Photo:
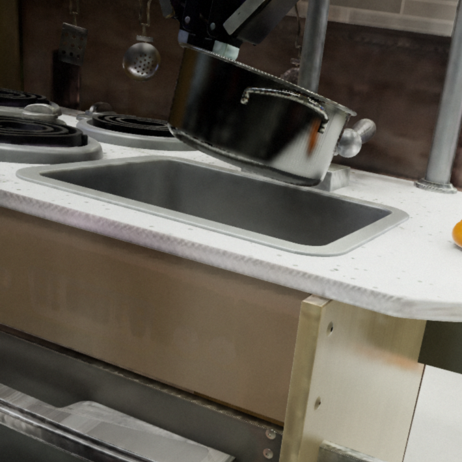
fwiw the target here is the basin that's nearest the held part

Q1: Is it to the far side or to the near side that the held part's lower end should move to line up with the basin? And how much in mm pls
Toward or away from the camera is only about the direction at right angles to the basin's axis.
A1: Unclear from this view: probably between 2 mm to the far side and 18 mm to the far side. I'd look again from closer, or from another side.
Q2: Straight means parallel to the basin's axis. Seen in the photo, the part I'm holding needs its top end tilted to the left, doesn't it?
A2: Yes
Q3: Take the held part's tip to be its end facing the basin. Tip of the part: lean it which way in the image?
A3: Right
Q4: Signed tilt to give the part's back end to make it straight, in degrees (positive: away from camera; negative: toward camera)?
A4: -3°
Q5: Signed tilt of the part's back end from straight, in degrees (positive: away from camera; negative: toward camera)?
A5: +3°
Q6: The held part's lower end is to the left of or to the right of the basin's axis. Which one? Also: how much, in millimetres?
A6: 11 mm right
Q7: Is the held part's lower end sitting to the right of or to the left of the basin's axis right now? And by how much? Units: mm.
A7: 11 mm right
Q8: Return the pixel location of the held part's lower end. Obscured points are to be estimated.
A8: (243, 162)
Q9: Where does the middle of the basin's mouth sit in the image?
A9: (226, 192)
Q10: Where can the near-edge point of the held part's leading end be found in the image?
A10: (244, 170)
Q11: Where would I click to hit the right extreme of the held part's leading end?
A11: (310, 186)
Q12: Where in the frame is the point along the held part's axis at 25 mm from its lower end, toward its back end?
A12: (254, 129)
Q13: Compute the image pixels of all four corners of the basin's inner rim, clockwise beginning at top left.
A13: (28, 171), (168, 157), (397, 210), (317, 248)
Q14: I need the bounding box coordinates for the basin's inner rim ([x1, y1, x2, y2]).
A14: [28, 157, 397, 248]
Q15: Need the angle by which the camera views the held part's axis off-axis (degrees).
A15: 85
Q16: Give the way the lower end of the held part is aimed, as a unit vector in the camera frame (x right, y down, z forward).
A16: [-0.35, 0.90, 0.26]
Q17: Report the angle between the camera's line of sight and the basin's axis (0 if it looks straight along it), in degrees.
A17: 78
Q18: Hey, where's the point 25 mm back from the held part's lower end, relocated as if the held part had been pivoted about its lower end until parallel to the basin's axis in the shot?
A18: (247, 127)
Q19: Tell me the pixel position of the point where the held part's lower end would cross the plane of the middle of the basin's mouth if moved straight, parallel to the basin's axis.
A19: (240, 197)
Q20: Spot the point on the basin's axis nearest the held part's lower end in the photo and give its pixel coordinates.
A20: (229, 158)
